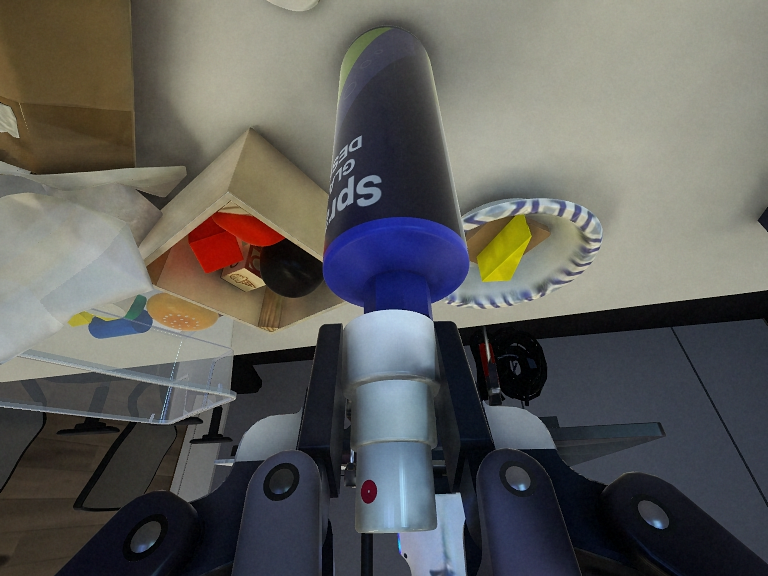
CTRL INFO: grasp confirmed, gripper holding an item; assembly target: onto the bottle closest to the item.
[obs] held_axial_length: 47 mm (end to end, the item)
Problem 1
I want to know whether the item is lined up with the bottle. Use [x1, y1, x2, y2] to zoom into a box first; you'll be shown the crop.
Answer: [200, 206, 570, 576]
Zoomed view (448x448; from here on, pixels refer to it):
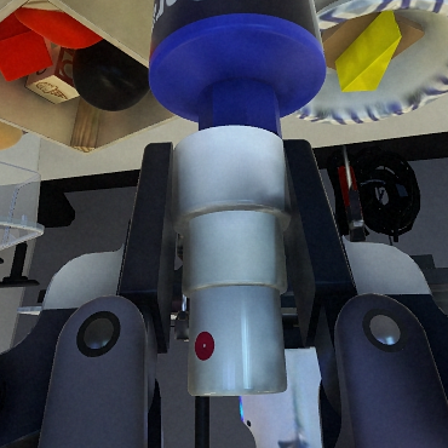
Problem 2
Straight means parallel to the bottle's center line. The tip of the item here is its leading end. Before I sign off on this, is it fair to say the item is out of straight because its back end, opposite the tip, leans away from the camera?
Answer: No
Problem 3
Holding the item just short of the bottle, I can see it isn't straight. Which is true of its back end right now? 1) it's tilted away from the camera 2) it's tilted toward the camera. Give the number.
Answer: 2
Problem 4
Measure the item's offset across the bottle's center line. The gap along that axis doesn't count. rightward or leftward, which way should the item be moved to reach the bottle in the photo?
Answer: rightward
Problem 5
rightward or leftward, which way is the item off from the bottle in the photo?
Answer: leftward
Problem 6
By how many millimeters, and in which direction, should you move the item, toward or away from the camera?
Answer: 6.1 mm away from the camera
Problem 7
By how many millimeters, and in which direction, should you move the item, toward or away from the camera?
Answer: 6.1 mm away from the camera
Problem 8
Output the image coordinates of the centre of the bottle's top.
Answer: [241, 145]
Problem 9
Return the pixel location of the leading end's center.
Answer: [229, 153]
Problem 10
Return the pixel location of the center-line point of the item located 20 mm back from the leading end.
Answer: [233, 237]
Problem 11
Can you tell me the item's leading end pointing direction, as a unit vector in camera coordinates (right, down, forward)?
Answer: [-0.03, -0.82, 0.57]
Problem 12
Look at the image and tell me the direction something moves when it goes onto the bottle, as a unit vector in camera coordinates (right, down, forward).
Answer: [-0.02, -0.84, 0.54]
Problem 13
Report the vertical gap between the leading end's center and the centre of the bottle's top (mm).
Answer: 4.9
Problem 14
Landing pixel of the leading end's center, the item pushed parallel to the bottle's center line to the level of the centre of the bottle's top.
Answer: [229, 135]
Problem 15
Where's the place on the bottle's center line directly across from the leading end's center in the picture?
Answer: [242, 162]
